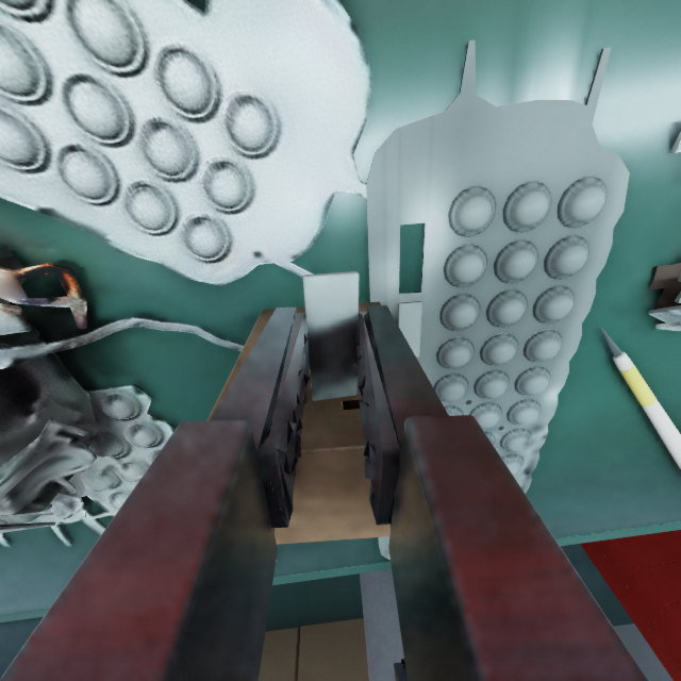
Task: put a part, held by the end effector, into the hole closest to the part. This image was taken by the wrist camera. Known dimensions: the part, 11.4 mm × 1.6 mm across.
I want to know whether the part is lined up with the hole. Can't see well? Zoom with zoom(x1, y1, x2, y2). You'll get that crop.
zoom(210, 260, 450, 500)
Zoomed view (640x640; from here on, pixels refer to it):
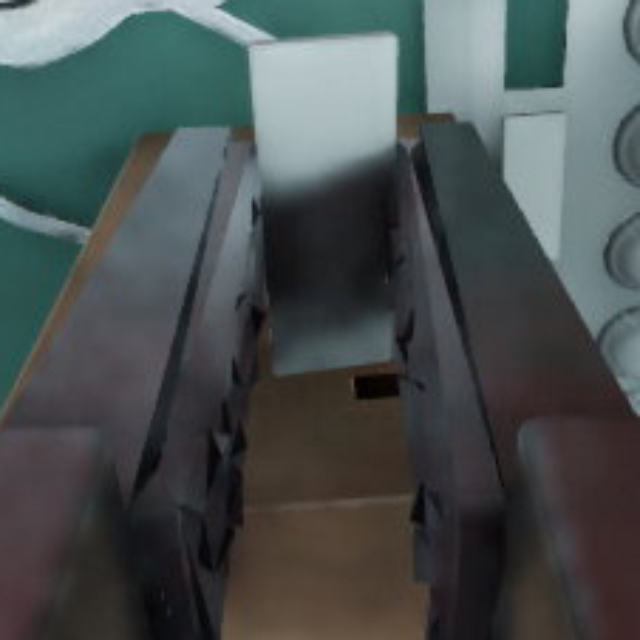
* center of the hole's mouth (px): [416, 383]
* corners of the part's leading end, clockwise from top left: [272, 367], [388, 351], [392, 362], [274, 378]
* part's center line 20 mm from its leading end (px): [327, 178]
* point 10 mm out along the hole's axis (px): [413, 303]
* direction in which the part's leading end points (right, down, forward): [0.01, 0.87, 0.50]
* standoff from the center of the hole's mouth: 5.9 mm
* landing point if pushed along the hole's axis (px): [337, 411]
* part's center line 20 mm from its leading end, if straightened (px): [314, 176]
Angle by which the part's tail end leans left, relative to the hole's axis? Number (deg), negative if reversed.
-3
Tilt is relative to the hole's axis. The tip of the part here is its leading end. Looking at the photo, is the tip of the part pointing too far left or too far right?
It's pointing too far left.
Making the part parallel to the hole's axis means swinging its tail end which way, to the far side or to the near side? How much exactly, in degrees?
1 deg to the far side
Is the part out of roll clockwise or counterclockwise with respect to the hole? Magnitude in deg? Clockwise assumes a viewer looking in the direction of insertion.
9 deg counterclockwise
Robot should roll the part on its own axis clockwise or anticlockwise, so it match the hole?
clockwise
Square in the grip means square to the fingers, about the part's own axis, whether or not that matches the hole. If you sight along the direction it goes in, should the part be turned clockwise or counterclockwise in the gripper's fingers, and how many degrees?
Clockwise, 10 degrees
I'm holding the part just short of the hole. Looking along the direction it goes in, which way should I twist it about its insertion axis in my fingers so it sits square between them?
Clockwise
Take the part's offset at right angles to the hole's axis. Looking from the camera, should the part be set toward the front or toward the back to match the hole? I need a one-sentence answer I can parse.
It should be set toward the back.
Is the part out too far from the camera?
No
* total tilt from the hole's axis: 3 deg
